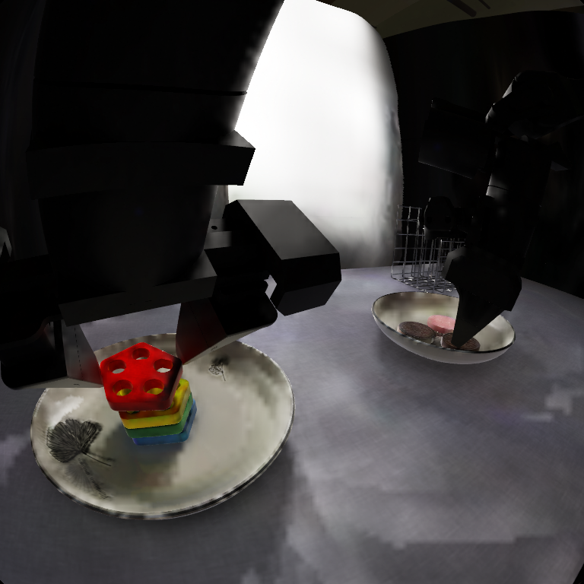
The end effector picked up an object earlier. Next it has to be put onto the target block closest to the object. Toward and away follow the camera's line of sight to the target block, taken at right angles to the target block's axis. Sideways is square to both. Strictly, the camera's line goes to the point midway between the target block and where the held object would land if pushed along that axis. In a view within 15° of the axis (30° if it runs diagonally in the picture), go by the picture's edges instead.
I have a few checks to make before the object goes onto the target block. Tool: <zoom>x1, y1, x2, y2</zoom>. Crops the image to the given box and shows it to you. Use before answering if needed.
<zoom>80, 300, 230, 450</zoom>
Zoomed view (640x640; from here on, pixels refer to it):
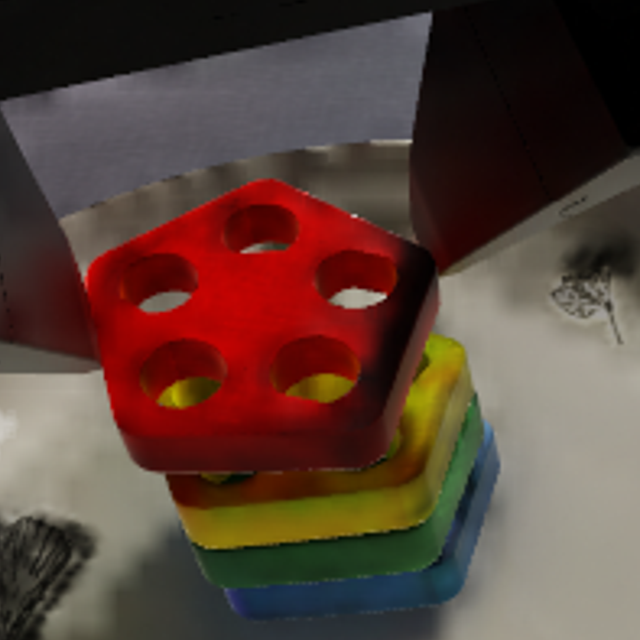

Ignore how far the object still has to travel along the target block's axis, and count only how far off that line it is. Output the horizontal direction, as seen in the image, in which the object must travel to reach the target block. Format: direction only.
right

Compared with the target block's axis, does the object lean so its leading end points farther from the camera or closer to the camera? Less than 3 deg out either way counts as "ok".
Farther

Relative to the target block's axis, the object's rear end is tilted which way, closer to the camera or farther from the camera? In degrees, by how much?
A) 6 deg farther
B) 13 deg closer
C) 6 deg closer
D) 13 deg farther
B

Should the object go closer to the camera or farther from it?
Farther

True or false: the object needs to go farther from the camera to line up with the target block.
True

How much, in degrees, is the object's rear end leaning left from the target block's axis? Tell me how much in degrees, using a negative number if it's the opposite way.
-1
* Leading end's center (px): (263, 344)
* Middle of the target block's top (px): (297, 395)
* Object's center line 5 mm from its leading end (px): (257, 320)
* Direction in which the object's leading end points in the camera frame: [-0.17, 0.87, 0.46]
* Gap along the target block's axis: 11.9 mm
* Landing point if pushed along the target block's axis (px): (281, 409)
